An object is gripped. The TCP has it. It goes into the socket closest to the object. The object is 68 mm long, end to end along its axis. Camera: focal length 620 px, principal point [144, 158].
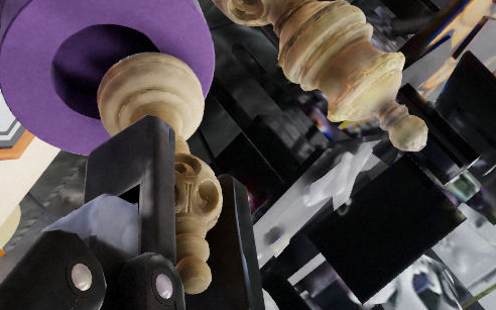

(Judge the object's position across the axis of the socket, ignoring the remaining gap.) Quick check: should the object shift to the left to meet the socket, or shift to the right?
It should shift to the left.
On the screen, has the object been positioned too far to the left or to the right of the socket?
It has been positioned too far to the right.
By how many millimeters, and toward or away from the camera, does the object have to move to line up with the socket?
7.6 mm toward the camera.
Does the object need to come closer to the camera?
Yes.
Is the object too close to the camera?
No.
